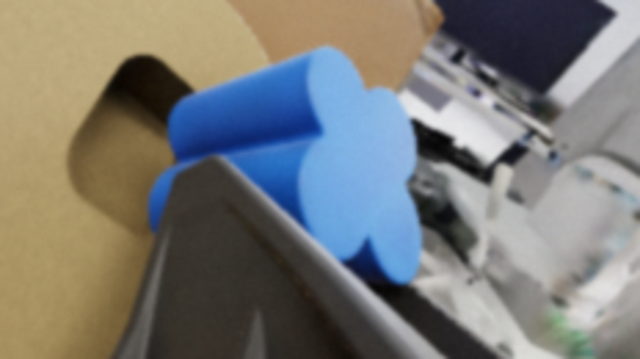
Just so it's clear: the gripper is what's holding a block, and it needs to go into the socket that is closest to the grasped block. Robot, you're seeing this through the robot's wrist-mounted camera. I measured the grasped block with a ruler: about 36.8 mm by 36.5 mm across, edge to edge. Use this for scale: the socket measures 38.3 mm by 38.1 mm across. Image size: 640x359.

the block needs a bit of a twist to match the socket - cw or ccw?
cw

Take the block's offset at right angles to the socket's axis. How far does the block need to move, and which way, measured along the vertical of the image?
9.5 mm toward the top

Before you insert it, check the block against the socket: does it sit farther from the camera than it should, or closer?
Farther

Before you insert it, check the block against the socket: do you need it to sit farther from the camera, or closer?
Closer

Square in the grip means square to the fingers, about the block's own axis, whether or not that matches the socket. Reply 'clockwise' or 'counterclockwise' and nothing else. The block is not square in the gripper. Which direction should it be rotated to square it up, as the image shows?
clockwise
